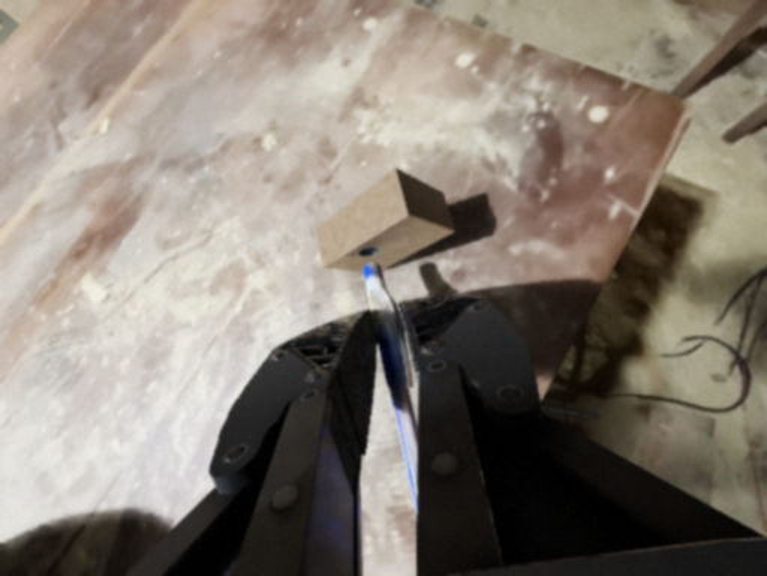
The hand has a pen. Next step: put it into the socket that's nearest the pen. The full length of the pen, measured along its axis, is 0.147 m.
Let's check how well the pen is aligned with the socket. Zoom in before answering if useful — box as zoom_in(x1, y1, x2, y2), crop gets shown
zoom_in(300, 210, 450, 360)
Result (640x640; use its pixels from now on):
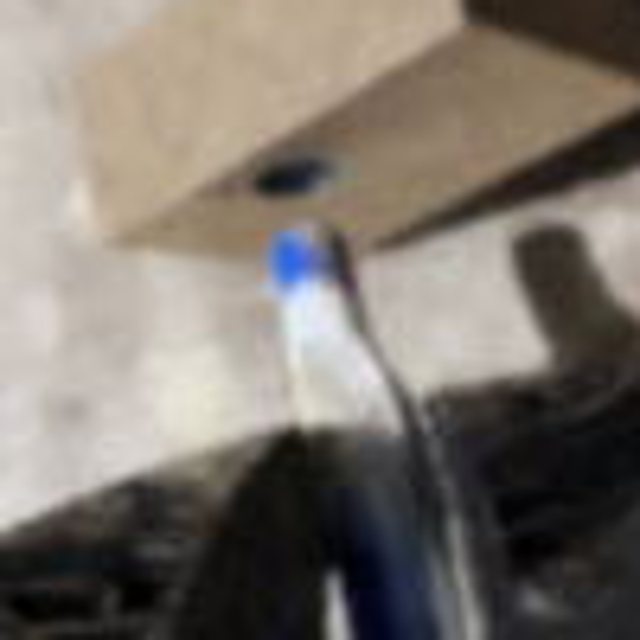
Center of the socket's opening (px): (296, 179)
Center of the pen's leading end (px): (307, 232)
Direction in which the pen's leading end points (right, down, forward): [-0.20, -0.88, 0.43]
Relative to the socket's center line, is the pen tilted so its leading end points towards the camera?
No
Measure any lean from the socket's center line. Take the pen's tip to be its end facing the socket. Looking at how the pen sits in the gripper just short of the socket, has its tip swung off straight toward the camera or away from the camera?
Its tip has swung 11° away from the camera.
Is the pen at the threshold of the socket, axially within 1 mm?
No
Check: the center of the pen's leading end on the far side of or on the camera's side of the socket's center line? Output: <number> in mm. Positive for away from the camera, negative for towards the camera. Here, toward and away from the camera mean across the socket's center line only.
1.8
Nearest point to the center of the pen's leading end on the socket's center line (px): (307, 227)
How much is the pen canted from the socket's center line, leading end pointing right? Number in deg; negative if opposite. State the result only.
1
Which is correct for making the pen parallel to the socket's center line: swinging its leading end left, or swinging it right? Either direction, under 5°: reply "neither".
neither
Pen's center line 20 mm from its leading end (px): (340, 386)
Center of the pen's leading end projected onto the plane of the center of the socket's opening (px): (296, 185)
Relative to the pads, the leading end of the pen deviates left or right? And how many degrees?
1° left
